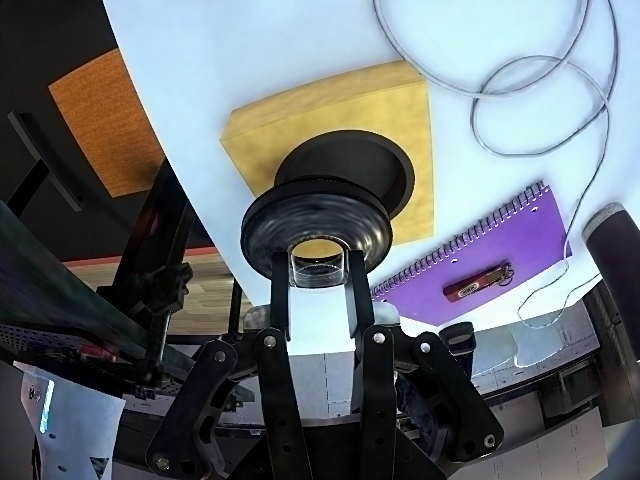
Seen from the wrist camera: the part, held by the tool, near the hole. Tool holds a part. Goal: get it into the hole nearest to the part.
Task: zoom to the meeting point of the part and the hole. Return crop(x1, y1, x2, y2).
crop(170, 30, 510, 370)
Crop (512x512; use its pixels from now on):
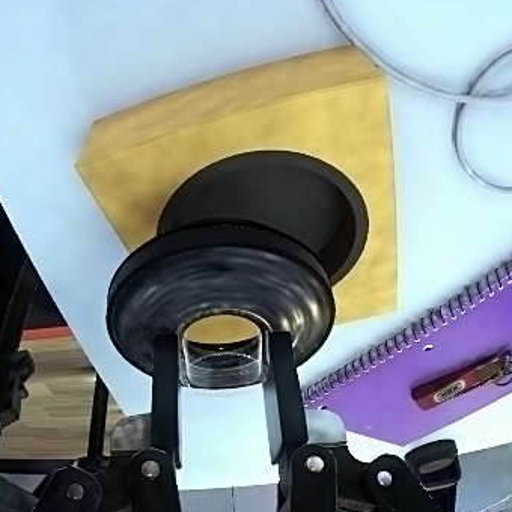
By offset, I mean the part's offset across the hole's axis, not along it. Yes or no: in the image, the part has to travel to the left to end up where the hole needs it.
No
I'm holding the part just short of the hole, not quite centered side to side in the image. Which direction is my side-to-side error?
Leftward.
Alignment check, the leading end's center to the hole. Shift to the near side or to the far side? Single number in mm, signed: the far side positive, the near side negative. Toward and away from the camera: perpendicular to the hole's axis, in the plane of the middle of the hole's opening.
7
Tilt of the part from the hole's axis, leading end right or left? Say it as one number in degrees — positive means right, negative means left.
0
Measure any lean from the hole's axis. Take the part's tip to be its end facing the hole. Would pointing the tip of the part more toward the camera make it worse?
No
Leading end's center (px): (219, 296)
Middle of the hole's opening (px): (264, 243)
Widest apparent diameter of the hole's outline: 188 px
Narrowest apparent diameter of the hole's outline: 139 px
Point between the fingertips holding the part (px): (222, 349)
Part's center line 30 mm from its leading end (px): (223, 367)
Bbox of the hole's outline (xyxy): [169, 163, 355, 303]
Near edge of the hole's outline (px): (259, 163)
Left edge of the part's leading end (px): (125, 307)
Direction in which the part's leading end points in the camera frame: [-0.05, -0.76, 0.64]
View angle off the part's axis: 47 degrees
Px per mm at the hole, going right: 2.4
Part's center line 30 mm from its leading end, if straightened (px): (223, 368)
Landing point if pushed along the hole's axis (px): (216, 236)
